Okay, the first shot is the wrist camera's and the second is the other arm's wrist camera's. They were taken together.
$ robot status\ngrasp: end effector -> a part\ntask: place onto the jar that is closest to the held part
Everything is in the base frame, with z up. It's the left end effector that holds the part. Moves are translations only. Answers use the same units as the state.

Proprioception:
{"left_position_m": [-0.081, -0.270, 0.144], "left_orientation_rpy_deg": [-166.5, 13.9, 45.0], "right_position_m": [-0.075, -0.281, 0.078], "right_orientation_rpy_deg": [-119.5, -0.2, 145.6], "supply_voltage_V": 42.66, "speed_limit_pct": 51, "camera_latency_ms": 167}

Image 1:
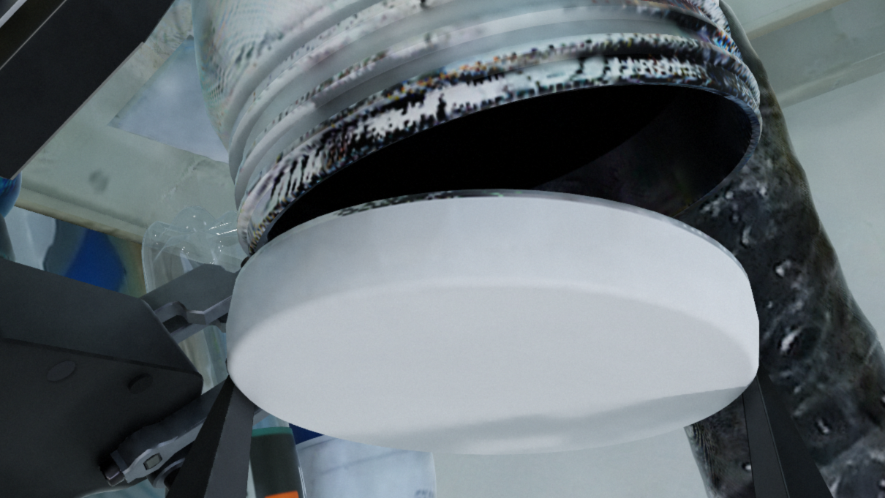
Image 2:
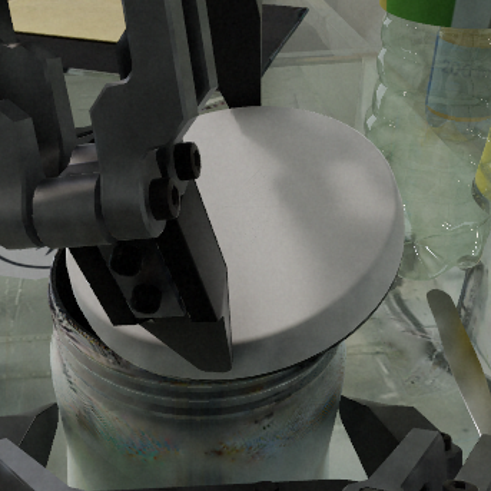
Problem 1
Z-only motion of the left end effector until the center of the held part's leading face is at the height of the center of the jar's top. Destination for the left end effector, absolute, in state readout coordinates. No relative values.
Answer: [-0.081, -0.270, 0.130]
